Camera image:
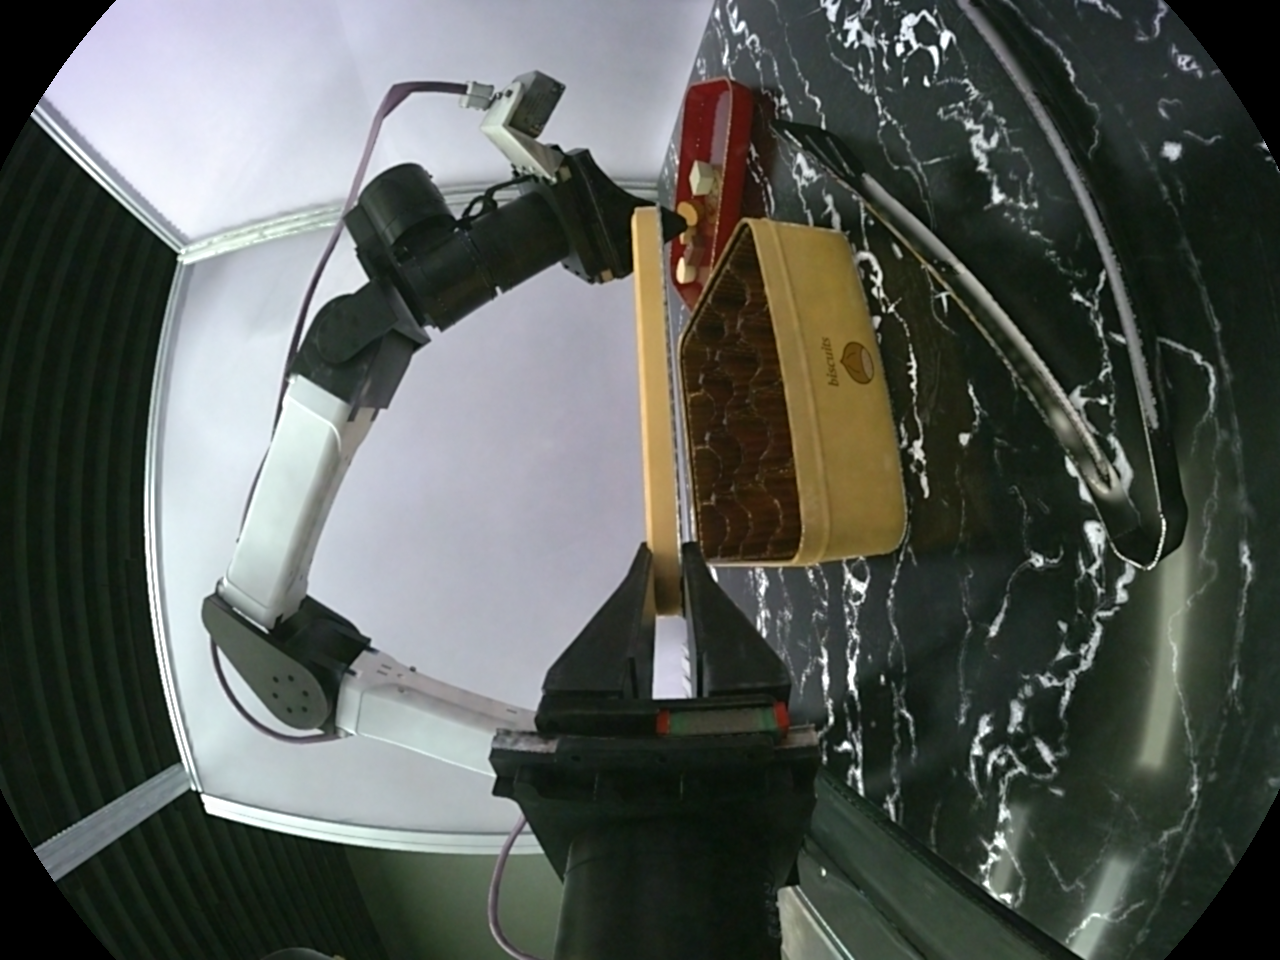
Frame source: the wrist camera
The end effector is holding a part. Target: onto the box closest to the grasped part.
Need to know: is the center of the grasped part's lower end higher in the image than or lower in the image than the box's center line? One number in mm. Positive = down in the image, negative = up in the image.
6.4
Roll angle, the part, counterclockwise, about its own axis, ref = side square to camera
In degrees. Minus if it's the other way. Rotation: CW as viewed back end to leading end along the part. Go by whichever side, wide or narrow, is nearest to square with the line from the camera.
12
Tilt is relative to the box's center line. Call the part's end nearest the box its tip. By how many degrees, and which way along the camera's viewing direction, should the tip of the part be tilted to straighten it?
13° away from the camera
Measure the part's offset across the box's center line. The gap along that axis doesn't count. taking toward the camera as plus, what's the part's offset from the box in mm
+21.4 mm
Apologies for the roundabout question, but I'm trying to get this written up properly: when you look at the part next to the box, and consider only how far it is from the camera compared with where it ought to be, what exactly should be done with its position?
Move it farther from the camera
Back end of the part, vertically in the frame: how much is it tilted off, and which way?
2°, down
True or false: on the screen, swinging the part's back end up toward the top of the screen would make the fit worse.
False
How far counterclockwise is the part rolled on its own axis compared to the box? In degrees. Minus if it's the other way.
-3
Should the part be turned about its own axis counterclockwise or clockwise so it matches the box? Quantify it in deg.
Counterclockwise, 3°
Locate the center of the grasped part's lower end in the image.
[677, 428]
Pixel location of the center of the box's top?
[721, 416]
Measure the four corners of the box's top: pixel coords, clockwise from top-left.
[748, 201], [808, 566], [696, 566], [675, 344]
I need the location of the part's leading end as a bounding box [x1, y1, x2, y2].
[659, 179, 687, 634]
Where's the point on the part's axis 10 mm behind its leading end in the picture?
[659, 429]
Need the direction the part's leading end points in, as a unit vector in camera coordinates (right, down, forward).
[1.00, -0.05, -0.08]
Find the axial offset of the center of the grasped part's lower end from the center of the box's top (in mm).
33.2 mm
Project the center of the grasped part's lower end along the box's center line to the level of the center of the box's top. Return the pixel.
[733, 426]
